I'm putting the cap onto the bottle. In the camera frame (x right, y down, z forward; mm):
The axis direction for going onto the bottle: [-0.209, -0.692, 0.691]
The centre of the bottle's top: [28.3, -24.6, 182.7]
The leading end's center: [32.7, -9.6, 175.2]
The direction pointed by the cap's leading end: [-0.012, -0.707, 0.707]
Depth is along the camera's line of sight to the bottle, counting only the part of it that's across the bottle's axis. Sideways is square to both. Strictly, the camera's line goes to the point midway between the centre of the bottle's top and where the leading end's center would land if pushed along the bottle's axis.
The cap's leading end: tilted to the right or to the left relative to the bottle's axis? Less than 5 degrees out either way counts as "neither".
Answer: Right
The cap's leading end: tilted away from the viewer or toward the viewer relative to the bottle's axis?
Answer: Away
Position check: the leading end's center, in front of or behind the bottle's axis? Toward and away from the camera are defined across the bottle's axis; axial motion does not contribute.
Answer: Behind
